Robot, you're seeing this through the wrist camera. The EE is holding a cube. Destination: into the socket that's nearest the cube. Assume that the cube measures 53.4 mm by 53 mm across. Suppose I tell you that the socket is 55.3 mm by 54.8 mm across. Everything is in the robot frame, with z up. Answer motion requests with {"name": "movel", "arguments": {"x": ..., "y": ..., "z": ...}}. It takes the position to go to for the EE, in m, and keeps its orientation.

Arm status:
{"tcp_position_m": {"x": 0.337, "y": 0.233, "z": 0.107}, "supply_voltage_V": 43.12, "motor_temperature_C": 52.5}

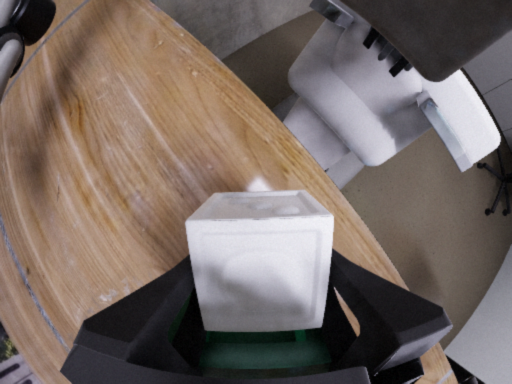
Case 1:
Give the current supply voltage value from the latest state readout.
43.12 V
